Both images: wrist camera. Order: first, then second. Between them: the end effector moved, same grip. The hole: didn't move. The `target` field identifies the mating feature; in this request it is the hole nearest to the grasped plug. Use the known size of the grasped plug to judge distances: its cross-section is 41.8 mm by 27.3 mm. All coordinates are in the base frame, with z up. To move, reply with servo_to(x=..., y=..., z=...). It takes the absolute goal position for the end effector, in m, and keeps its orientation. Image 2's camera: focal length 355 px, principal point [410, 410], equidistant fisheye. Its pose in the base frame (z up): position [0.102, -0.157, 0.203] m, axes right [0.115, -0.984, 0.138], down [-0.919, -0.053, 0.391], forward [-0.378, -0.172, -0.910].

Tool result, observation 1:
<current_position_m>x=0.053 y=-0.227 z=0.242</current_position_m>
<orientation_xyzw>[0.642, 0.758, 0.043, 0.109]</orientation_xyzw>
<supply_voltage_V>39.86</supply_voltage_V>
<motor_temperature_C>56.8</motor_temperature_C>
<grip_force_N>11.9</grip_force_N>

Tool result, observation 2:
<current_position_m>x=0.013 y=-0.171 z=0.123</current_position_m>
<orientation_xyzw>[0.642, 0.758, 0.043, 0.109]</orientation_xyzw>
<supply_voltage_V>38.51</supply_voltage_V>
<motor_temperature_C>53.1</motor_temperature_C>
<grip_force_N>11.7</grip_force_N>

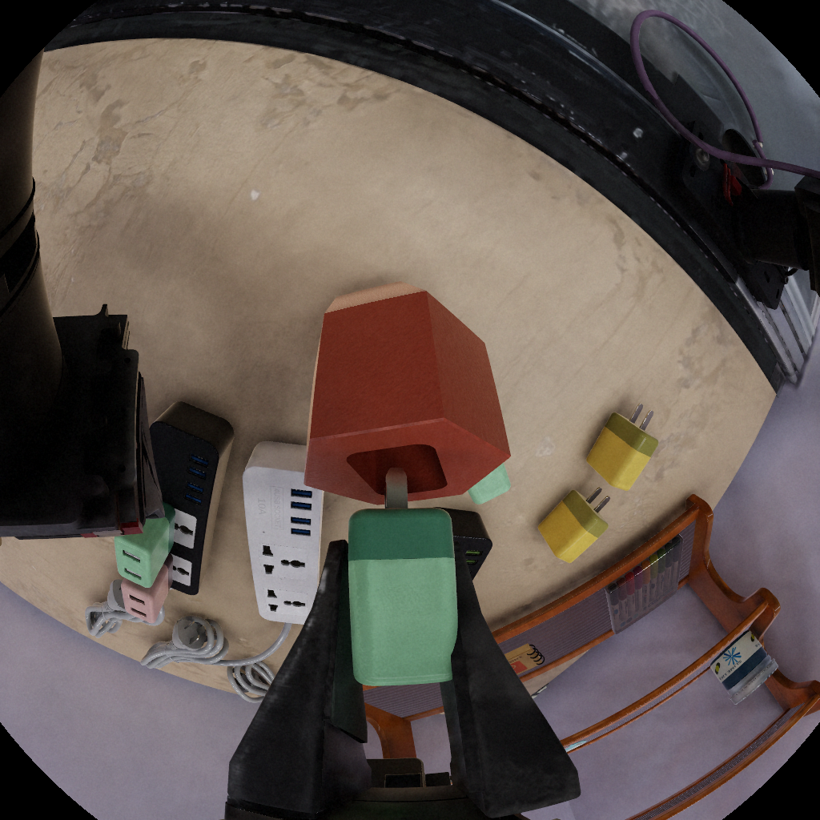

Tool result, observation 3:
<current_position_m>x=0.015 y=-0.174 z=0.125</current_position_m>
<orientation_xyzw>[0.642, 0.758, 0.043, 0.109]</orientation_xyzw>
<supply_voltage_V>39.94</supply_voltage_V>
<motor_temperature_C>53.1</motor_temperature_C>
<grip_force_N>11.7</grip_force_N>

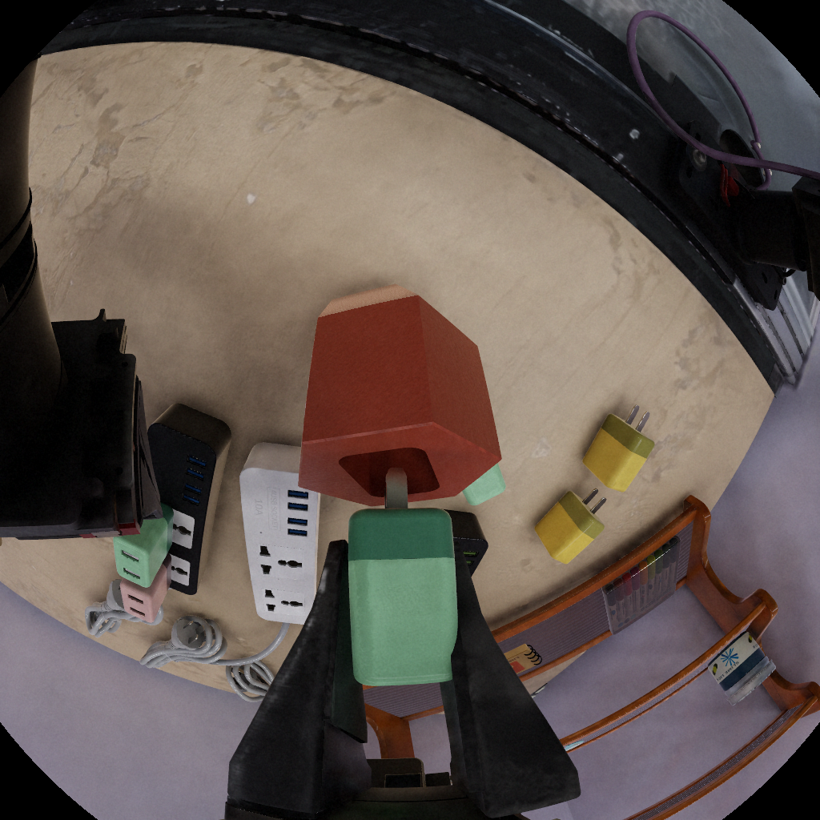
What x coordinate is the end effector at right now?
0.015
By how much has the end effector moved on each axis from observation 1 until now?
x=-0.038 y=0.053 z=-0.117
